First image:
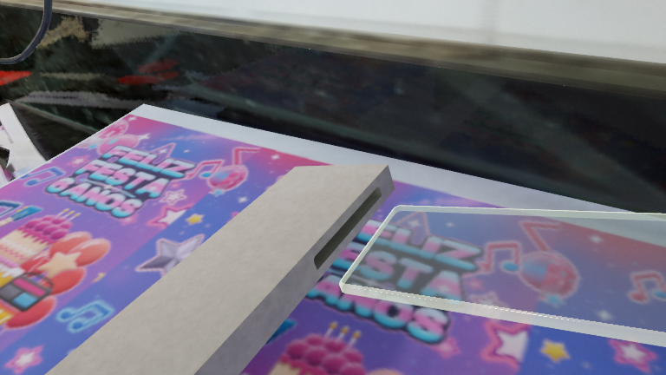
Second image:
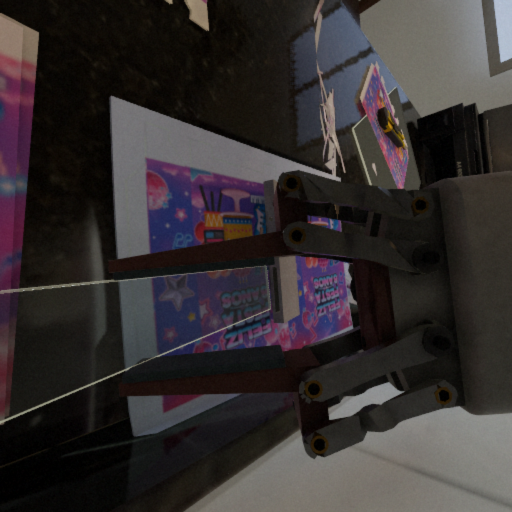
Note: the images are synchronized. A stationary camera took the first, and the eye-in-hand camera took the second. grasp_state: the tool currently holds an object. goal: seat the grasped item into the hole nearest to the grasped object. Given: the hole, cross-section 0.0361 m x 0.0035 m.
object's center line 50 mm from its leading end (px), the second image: (234, 295)
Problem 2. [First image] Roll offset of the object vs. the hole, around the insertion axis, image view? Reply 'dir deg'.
ccw 2
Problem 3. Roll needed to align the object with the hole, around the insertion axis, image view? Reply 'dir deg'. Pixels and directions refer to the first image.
cw 2
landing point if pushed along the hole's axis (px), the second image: (271, 286)
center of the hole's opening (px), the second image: (276, 289)
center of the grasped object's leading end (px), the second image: (267, 286)
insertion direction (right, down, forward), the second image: [0.46, 0.00, 0.89]
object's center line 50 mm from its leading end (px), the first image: (578, 262)
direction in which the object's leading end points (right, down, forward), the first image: [-0.81, -0.01, 0.59]
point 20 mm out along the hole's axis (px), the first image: (416, 227)
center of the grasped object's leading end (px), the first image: (369, 244)
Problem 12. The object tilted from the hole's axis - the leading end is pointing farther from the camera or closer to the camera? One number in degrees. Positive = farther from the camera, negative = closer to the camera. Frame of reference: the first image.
-1
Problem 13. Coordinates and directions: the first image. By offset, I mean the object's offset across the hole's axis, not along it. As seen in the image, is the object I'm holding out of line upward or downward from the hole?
downward
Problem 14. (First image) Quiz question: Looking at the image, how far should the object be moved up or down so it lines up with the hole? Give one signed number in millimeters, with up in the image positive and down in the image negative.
+5.0 mm
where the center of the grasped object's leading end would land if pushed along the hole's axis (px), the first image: (349, 242)
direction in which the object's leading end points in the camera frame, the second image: [0.46, -0.02, 0.89]
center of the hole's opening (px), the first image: (350, 224)
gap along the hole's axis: 6.2 mm
